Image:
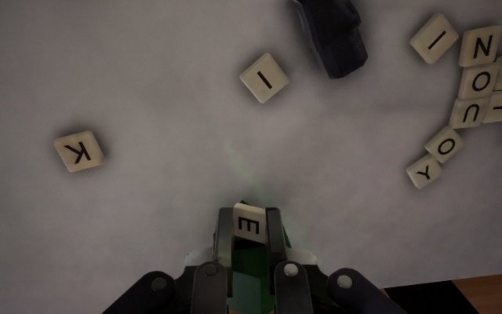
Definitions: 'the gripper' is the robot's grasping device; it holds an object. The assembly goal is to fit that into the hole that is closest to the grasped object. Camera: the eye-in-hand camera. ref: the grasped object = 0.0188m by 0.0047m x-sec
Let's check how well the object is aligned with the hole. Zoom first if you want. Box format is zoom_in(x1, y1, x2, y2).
zoom_in(200, 180, 300, 280)
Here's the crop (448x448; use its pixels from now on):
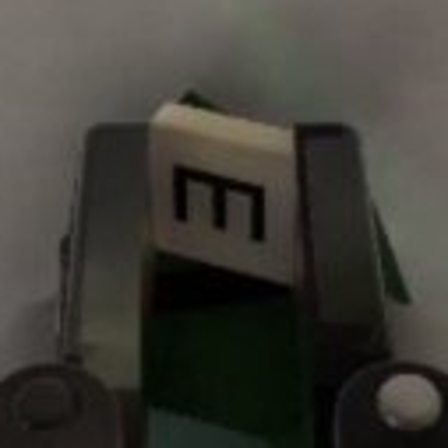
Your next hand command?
Roll the object 32° counterclockwise, as seen from its rear end. Then slide it straight in.
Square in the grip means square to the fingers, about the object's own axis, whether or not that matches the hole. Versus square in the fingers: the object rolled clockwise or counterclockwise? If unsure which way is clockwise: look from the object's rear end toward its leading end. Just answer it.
clockwise
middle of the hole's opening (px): (233, 282)
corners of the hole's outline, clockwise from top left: (144, 275), (313, 252), (325, 290), (150, 314)
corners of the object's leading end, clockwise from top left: (167, 226), (316, 266), (302, 293), (150, 251)
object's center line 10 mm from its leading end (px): (232, 190)
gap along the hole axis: 3.9 mm
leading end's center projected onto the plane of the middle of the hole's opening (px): (233, 283)
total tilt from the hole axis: 2°
